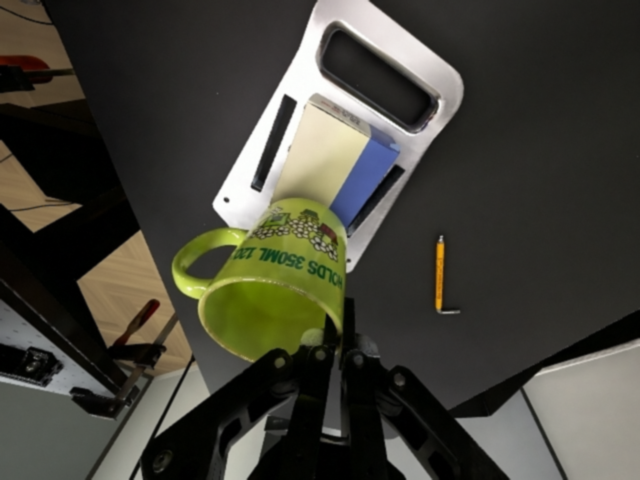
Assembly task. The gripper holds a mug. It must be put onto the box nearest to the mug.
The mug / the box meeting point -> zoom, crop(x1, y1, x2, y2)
crop(130, 20, 510, 400)
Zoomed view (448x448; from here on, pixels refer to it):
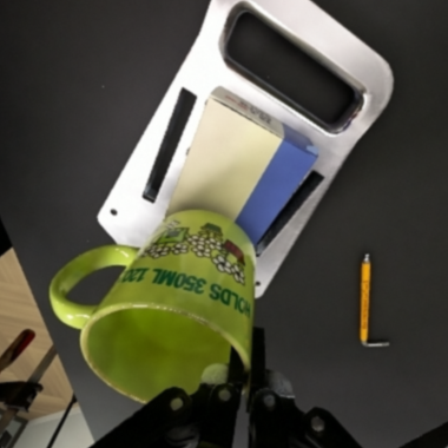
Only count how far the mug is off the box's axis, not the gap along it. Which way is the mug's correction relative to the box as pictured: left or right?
Left
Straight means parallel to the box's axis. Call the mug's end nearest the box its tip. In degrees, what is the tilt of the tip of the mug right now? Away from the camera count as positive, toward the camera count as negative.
+4°
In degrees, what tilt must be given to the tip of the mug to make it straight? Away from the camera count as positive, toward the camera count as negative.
-4°
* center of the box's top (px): [200, 249]
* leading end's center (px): [202, 258]
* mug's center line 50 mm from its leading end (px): [186, 302]
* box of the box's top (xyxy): [130, 90, 321, 331]
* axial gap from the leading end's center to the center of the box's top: 8.3 mm
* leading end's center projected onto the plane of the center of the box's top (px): [204, 252]
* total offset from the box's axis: 3.4 mm
